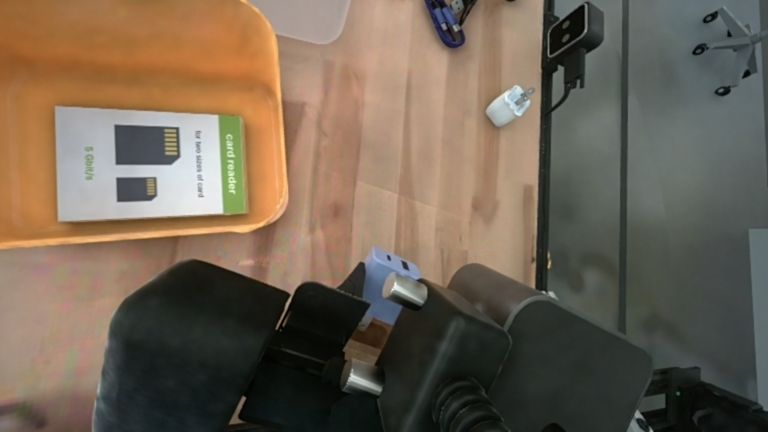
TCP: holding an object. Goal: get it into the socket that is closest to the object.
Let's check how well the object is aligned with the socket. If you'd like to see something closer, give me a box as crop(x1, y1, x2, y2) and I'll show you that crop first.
crop(270, 250, 400, 380)
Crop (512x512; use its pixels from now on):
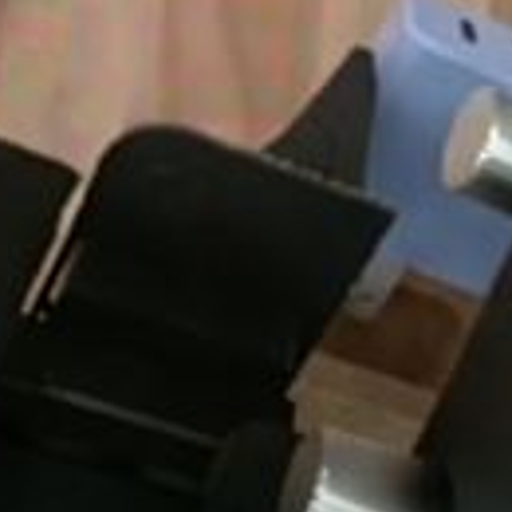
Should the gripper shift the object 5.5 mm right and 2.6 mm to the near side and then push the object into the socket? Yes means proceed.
No. Twist the object 2.2 degrees counterclockwise, as seen from its back end. Then make that move, and slide it straight in.
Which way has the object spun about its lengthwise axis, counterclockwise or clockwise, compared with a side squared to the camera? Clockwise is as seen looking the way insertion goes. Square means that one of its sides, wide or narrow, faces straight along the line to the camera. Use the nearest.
Counterclockwise
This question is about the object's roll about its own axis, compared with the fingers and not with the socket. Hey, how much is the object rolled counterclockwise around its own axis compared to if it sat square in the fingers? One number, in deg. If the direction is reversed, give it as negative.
-1.3
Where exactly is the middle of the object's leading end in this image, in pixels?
(356, 289)
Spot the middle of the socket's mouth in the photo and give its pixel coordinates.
(373, 319)
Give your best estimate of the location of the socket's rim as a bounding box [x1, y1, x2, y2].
[269, 238, 476, 406]
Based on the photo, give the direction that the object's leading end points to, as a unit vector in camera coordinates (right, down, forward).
[-0.48, 0.85, 0.21]
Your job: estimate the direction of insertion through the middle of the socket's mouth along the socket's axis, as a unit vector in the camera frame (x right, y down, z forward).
[-0.48, 0.85, 0.20]
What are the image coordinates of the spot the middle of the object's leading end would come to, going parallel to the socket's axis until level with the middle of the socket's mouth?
(353, 294)
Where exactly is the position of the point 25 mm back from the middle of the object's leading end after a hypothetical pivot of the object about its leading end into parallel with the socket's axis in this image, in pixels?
(418, 185)
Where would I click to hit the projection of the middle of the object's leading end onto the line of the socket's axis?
(376, 314)
